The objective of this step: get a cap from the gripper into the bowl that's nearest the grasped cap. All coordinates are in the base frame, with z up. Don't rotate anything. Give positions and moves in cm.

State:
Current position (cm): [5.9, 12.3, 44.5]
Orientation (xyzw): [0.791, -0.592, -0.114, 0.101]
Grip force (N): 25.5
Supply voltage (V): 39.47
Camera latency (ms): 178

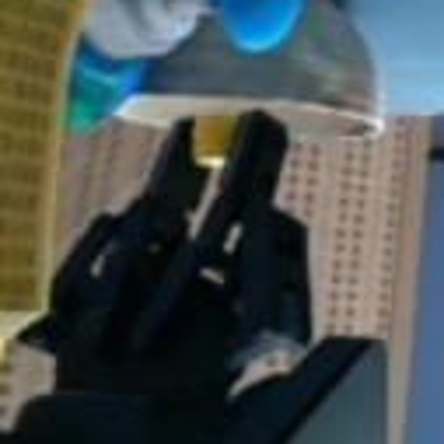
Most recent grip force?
25.5 N
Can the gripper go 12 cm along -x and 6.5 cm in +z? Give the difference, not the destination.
[-12.0, 0.0, 6.5]
